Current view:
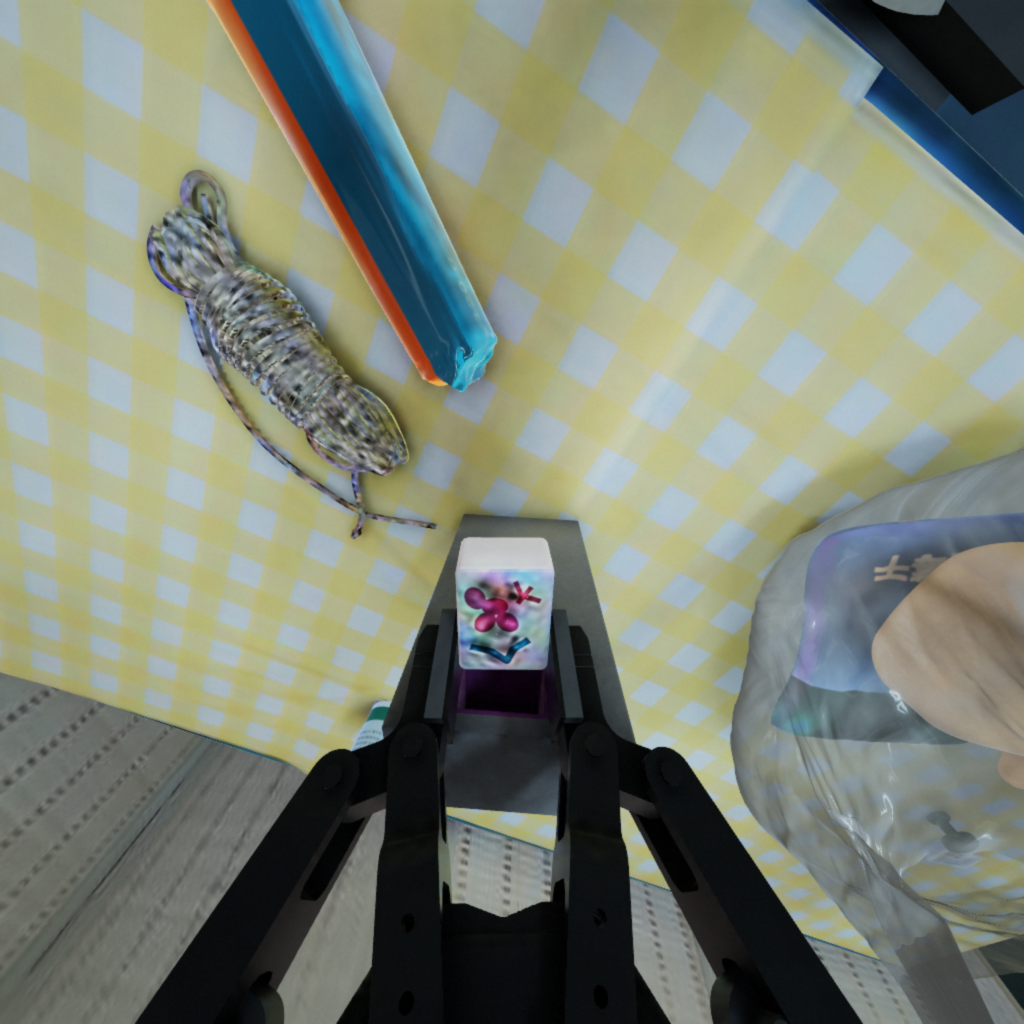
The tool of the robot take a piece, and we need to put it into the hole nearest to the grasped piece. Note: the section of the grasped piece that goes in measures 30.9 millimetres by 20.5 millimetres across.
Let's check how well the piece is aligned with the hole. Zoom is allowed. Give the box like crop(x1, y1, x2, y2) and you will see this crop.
crop(400, 490, 660, 750)
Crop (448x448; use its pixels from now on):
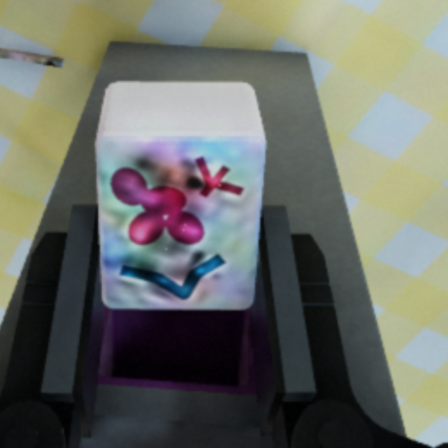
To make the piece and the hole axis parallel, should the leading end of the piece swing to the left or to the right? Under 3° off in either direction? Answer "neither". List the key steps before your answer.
Leading end at (177, 274)
30 mm back along its center line: (182, 160)
If it were straight, that would be at (182, 161)
The difference has a component of 0.5 px to the left
At about 5.14 px/mm, that's 0.5 / 5.14 = 0.1 mm
Its tail end leans asin(0.1 / 30) = 0° that way
So: neither
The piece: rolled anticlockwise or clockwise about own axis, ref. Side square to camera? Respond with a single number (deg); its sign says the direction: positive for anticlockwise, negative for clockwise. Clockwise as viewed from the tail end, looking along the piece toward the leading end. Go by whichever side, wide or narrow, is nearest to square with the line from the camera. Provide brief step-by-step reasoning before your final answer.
Across its leading end, its midline runs from (107, 273) to (247, 274)
Square to the camera, that would run from (107, 271) to (247, 276)
So it's rolled about 2° anticlockwise
So: 2
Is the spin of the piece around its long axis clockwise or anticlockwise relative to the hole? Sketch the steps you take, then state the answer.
Across its leading end, its midline runs from (107, 273) to (247, 274)
Matched to the hole, that would run from (107, 269) to (247, 278)
So it's rolled about 4° anticlockwise
So: anticlockwise
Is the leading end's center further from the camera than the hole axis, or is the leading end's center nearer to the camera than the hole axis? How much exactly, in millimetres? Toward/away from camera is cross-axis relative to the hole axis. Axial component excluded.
further, 3.6 mm
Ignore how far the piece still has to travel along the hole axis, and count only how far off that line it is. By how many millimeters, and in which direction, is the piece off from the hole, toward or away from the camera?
3.6 mm away from the camera
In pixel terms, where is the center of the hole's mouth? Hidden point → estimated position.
(176, 336)
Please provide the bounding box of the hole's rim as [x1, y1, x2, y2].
[96, 292, 249, 387]
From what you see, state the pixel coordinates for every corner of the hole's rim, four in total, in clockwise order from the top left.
(113, 292), (246, 302), (249, 387), (96, 375)
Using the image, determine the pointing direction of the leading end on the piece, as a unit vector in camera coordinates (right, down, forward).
[-0.04, 0.90, 0.43]
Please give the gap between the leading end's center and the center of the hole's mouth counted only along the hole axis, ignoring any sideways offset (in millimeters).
15.0 mm
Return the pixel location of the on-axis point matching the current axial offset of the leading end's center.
(178, 287)
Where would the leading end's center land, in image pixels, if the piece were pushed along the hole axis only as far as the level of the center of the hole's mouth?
(175, 322)
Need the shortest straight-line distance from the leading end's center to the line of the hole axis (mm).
3.7 mm
